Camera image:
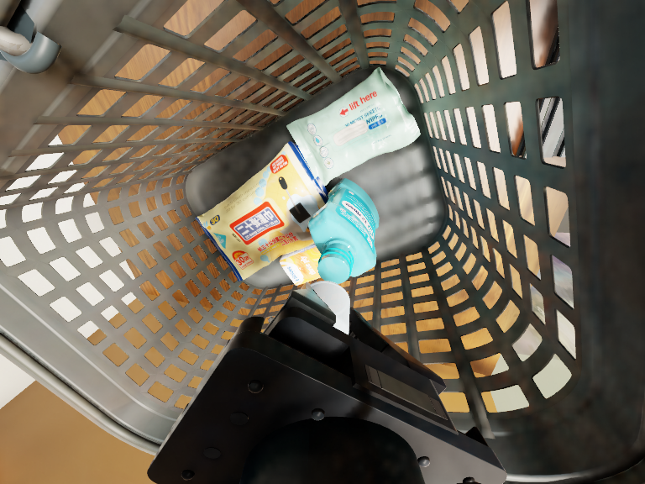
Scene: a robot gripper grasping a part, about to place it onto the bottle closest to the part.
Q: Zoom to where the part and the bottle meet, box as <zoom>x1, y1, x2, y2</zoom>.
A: <zoom>270, 240, 370, 340</zoom>
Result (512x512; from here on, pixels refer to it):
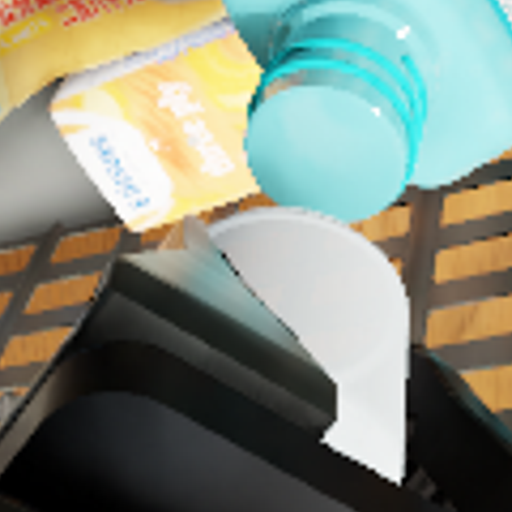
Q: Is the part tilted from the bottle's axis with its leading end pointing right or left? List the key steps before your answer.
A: Leading end at [286, 290]
10 mm back along its center line: [280, 341]
If it were straight, that would be at [270, 340]
The difference has a component of 9.8 px right
At about 7.39 px/mm, that's 9.8 / 7.39 = 1.3 mm
Its back end leans asin(1.3 / 10) = 7° that way, so its leading end points left
Answer: left
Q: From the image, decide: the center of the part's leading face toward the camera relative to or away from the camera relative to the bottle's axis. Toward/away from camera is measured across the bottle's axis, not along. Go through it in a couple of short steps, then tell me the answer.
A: Leading end at [286, 290], bottle at [322, 160]
Gap along the axis ≈ 23.8 mm
Pushed straight on, it lands at [319, 189]
Its miss has a component of 28.0 px away from the camera
Scale that way ≈ 5.01 px/mm
Offset = 28.0 / 5.01 = 5.6 mm
Answer: away
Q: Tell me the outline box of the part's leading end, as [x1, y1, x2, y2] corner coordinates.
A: [183, 207, 391, 366]
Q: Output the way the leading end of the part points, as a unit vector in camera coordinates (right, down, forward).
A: [0.10, -0.49, 0.86]
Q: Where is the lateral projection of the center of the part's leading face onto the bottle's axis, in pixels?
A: [289, 259]
